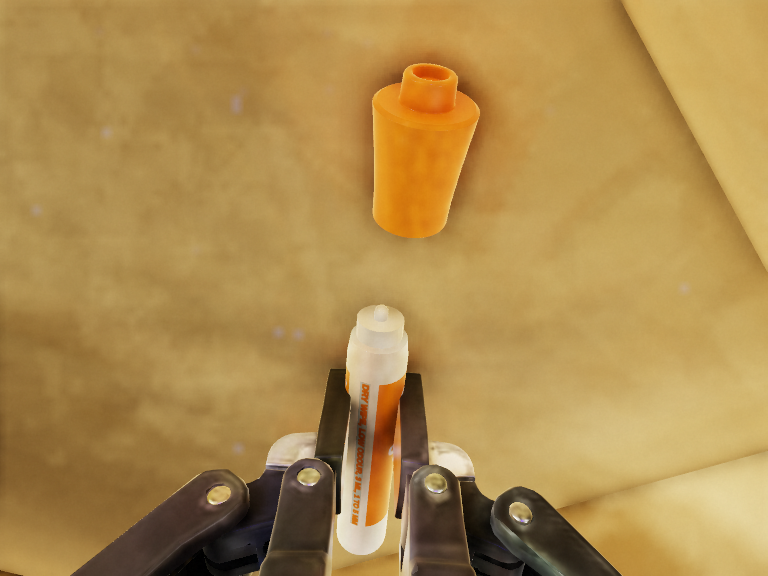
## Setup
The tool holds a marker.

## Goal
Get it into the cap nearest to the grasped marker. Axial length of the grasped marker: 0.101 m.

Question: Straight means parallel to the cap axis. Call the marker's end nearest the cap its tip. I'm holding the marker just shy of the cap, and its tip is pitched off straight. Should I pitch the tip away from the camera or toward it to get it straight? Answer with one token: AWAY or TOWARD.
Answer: TOWARD

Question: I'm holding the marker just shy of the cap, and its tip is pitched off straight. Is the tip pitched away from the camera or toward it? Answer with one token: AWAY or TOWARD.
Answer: AWAY

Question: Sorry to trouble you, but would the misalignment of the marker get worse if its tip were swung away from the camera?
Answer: Yes

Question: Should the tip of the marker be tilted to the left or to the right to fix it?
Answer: The tip should be tilted to the right.

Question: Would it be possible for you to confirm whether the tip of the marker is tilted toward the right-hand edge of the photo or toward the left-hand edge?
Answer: It is tilted toward the left-hand edge.

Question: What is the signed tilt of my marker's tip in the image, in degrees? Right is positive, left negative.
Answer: -2°

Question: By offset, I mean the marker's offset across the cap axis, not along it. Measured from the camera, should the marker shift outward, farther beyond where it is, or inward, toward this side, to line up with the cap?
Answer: Inward

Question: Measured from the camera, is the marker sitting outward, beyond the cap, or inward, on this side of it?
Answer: Outward

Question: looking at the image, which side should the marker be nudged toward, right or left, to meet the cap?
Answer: right
